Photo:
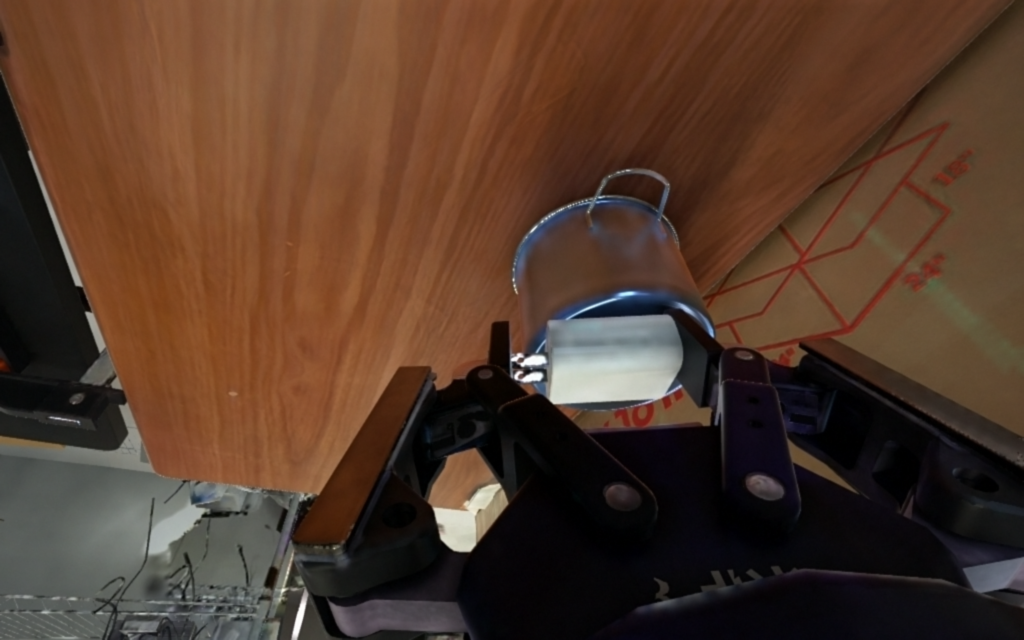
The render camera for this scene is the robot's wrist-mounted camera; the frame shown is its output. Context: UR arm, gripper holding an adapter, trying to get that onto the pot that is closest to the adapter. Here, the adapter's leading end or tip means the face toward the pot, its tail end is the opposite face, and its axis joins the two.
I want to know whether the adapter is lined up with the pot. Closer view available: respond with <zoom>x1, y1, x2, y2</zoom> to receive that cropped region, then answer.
<zoom>360, 50, 770, 460</zoom>
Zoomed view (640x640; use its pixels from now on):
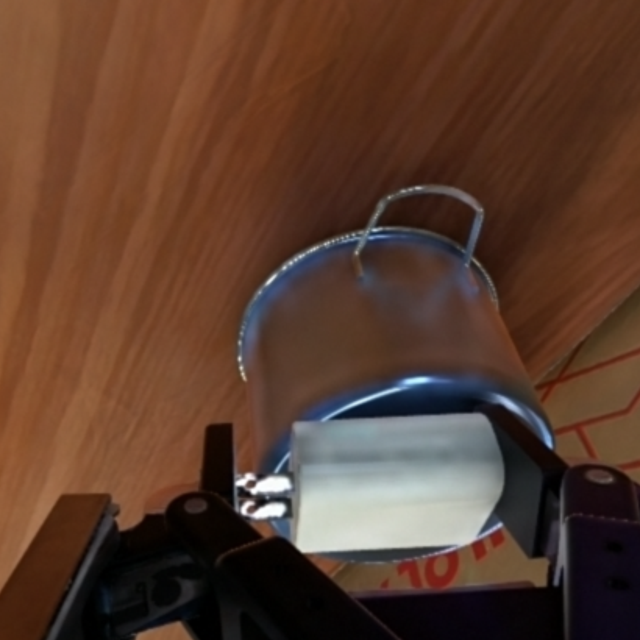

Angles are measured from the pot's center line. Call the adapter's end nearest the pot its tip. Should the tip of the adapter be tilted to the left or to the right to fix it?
The tip should be tilted to the left.

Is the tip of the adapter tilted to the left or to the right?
The tip is tilted to the right.

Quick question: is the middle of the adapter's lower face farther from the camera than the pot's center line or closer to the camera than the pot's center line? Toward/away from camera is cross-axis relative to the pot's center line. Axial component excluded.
closer

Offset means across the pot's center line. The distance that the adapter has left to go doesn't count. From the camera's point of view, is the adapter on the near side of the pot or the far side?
The near side.

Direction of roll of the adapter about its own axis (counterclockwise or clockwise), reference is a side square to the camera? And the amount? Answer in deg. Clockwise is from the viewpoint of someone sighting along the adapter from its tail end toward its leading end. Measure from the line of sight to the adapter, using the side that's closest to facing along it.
15° clockwise

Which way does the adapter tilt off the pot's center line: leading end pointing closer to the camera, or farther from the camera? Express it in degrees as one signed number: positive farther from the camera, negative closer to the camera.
-6
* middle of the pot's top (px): [407, 491]
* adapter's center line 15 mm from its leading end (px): [387, 496]
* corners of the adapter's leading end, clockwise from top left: [292, 417], [480, 408], [450, 474], [287, 482]
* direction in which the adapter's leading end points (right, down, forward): [-0.04, -0.80, 0.60]
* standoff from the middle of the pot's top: 3.1 mm
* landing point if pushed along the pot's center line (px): [374, 439]
